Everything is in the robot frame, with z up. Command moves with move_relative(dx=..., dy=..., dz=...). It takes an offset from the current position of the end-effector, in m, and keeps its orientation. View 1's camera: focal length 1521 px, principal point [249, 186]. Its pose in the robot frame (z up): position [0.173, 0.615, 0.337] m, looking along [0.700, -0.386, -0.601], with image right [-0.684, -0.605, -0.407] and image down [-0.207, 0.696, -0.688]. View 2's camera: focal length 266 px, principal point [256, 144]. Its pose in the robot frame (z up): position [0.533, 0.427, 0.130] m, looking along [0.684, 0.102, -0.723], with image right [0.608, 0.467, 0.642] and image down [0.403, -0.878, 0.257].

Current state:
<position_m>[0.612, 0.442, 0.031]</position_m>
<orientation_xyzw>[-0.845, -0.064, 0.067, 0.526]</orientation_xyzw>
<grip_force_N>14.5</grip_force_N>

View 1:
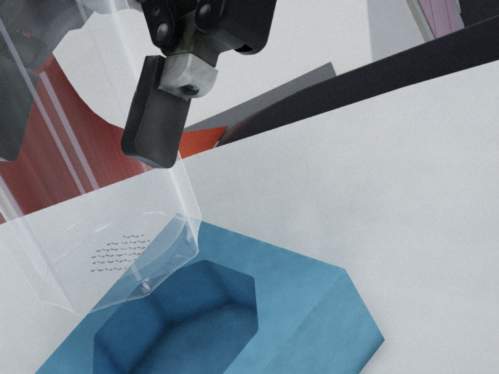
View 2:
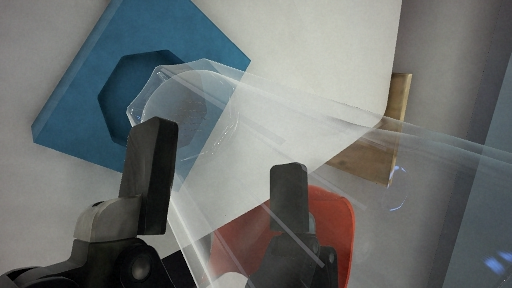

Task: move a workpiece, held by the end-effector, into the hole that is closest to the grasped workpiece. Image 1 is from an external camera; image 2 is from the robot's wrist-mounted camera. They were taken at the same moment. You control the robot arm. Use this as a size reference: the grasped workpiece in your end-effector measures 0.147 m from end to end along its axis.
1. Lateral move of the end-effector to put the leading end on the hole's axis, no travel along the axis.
move_relative(dx=0.000, dy=0.000, dz=0.000)
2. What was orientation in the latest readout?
[-0.845, -0.064, 0.067, 0.526]
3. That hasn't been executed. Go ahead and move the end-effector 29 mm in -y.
move_relative(dx=0.000, dy=-0.029, dz=0.000)
